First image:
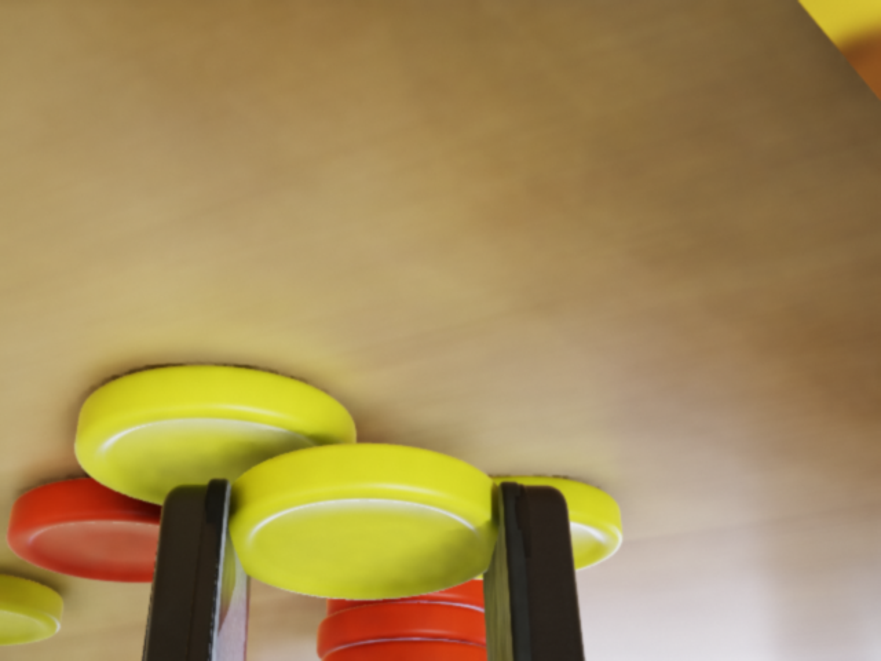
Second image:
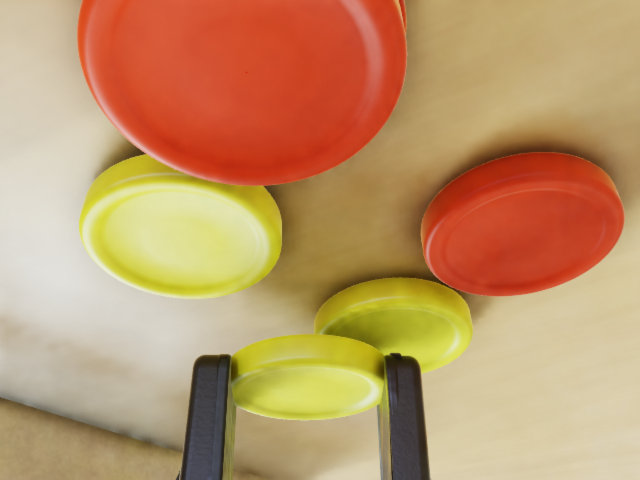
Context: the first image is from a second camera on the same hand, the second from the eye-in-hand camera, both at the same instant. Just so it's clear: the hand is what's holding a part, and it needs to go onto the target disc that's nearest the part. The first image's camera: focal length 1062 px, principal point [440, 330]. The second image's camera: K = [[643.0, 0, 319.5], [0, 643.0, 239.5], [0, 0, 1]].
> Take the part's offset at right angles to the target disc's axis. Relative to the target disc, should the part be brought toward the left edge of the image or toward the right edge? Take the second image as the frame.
It should be brought toward the right edge.
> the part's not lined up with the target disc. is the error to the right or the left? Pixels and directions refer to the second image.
to the left
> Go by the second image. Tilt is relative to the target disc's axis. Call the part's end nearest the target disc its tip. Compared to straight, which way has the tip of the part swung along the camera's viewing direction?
Toward the camera
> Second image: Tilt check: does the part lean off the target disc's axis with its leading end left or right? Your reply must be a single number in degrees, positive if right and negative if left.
0.4
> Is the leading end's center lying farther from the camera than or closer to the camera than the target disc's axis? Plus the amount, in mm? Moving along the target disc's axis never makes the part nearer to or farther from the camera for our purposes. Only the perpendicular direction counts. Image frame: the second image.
Closer, 1.1 mm
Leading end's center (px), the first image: [366, 505]
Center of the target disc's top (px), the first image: [217, 468]
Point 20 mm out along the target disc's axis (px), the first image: [201, 644]
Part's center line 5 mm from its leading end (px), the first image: [365, 546]
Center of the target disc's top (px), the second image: [393, 344]
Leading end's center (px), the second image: [307, 367]
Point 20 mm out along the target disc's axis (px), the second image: [403, 442]
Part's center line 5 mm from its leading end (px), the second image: [308, 391]
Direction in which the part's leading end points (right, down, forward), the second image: [-0.02, -0.83, 0.55]
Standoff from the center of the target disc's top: 4.7 mm
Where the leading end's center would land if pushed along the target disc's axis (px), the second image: [307, 345]
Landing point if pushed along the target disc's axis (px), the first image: [366, 467]
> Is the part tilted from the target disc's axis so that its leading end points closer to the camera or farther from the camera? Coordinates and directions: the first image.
Farther
